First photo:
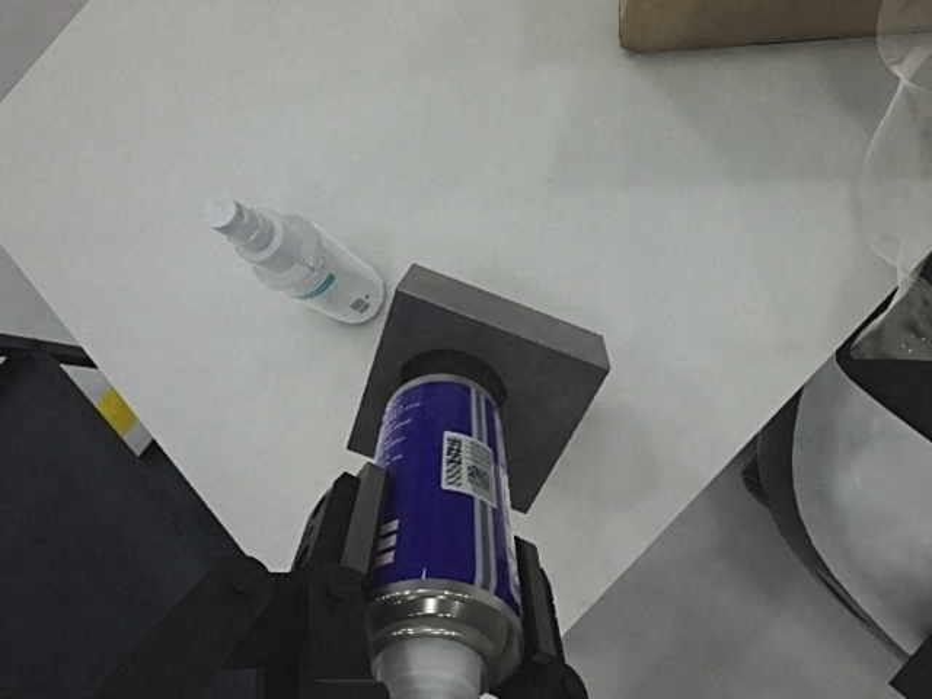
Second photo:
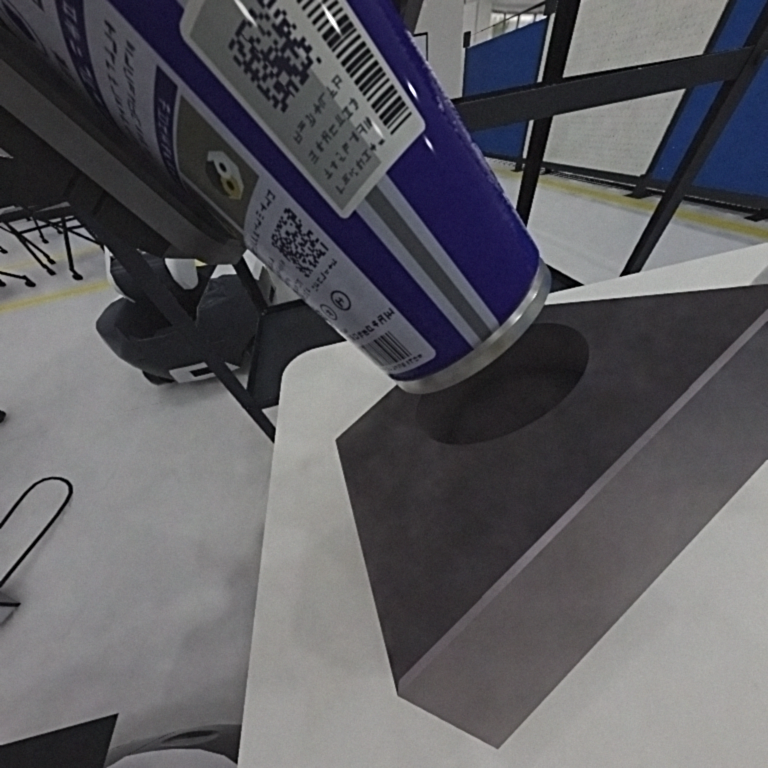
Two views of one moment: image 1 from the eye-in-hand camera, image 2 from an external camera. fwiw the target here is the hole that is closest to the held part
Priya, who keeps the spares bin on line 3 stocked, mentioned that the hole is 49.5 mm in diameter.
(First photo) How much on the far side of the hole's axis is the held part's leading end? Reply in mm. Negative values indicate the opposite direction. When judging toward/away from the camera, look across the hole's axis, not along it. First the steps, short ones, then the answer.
The first photo: leading end at (442, 421), hole at (448, 401)
The second photo: leading end at (460, 328), hole at (486, 377)
Let g be the gap along the axis, d the offset away from the first photo's camera, and s the offset to the right in the first photo
s ≈ -0.2 mm
In the first photo it looks 8.2 mm out along the axis: 0.56 g + 0.83 d = 8.2
In the second photo it looks 14.4 mm out along the axis: 0.86 g + 0.45 d - 0.26 s = 14.4
Solving: g = 17.8 mm, d = -2.1 mm
Answer: -2.1
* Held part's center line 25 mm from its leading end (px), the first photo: (440, 465)
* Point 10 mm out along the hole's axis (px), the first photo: (445, 415)
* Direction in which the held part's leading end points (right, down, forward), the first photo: [-0.01, -0.48, 0.88]
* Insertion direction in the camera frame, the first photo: [0.12, -0.46, 0.88]
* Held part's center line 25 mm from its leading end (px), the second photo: (396, 251)
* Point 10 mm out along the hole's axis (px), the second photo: (469, 351)
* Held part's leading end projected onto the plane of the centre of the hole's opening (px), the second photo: (492, 377)
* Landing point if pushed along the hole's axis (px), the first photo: (449, 397)
